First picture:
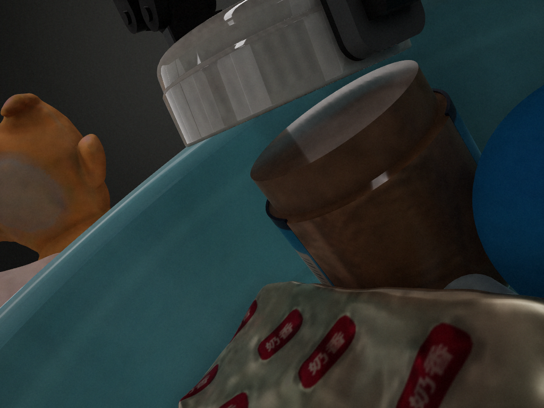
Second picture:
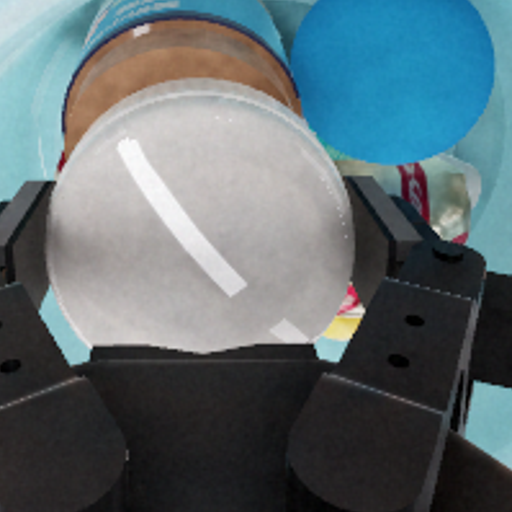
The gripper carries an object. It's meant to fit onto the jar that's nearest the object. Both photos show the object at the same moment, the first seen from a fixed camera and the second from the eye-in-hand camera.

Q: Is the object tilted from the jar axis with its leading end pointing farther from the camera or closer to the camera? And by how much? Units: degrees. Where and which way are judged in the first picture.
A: closer, 10°
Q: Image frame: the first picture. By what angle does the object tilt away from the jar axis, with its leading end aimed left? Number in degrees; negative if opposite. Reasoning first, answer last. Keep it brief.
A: Leading end at [295, 99]
20 mm back along its center line: [267, 34]
If it were straight, that would be at [255, 40]
The difference has a component of 14.5 px right
At about 3.59 px/mm, that's 14.5 / 3.59 = 4.0 mm
Its rear end leans asin(4.0 / 20) = 12° that way, so its leading end points left
So: 12
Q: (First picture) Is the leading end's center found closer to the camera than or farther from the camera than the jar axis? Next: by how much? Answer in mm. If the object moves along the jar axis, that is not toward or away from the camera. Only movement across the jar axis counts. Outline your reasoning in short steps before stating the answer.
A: The first picture: leading end at [295, 99], jar at [327, 119]
The second picture: leading end at [198, 214], jar at [182, 156]
Let g be the gap along the axis, d the offset away from the first picture's camera, and s the offset to the right in the first picture
s ≈ -4.8 mm
In the first picture it looks 10.3 mm out along the axis: 0.97 g + 0.23 d = 10.3
In the second picture it looks 4.3 mm across the axis (right is positive): -0.81 d + 0.59 s = 4.3
Solving: g = 12.7 mm, d = -8.8 mm
So: closer, 8.8 mm
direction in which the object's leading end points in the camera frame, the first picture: [0.40, 0.90, 0.19]
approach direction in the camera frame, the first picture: [0.58, 0.75, 0.31]
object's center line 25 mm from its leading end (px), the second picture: [200, 263]
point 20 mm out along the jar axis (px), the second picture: [182, 203]
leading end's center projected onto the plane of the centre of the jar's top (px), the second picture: [198, 184]
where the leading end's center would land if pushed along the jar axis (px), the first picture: [318, 133]
